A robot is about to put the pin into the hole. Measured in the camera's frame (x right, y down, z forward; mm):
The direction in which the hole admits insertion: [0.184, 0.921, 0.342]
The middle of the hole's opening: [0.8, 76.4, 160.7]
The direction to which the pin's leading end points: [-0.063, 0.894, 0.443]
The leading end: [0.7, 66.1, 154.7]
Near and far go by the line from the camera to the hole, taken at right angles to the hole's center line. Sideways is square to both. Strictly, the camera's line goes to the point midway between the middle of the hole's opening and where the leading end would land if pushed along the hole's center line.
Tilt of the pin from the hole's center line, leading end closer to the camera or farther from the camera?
Farther
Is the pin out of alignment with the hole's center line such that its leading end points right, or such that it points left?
Left
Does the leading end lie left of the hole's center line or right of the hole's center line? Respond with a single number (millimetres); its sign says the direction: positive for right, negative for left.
1.7
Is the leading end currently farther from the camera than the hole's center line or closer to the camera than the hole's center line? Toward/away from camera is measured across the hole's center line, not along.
Closer
